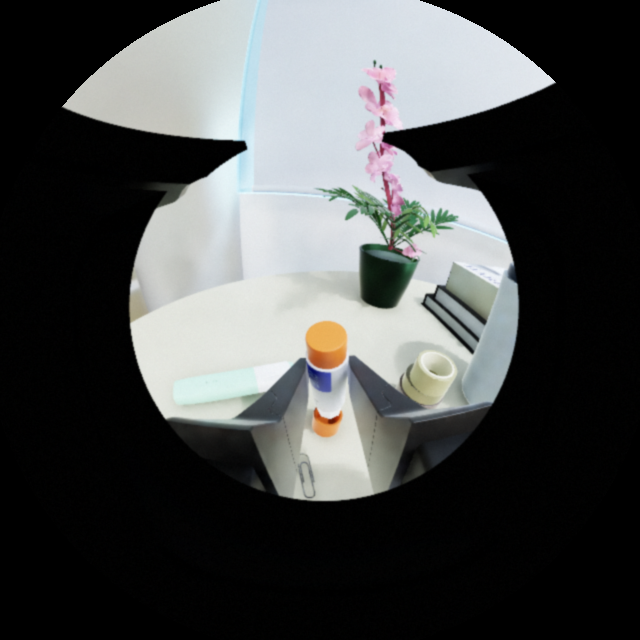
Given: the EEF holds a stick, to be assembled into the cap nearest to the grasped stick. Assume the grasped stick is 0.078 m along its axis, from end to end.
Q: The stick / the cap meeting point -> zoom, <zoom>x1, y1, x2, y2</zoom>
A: <zoom>290, 310, 420, 440</zoom>
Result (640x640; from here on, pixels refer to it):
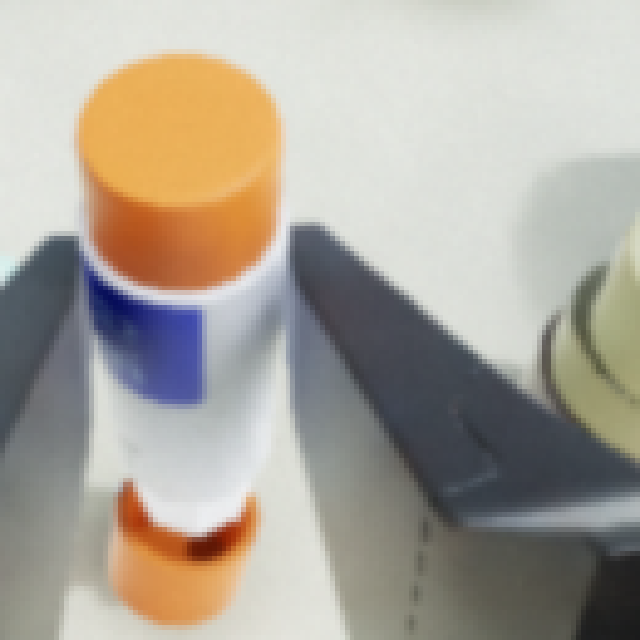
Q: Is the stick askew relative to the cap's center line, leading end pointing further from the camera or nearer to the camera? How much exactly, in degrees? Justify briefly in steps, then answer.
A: If it were straight, the stick would be seen about 35° from end-on
It's seen about 23° from end-on
Its top leans 35 - 23 = 12° nearer to the camera, so its leading end points further from the camera
Answer: 12° further
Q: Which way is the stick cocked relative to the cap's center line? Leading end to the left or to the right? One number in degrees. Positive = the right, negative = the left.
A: +5
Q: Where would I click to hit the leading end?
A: (194, 482)
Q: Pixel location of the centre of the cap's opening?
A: (188, 511)
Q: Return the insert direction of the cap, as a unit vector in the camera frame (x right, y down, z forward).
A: [-0.09, 0.83, 0.55]
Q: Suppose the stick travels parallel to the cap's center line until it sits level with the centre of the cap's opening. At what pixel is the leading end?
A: (187, 512)
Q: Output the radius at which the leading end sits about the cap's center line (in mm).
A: 0.2
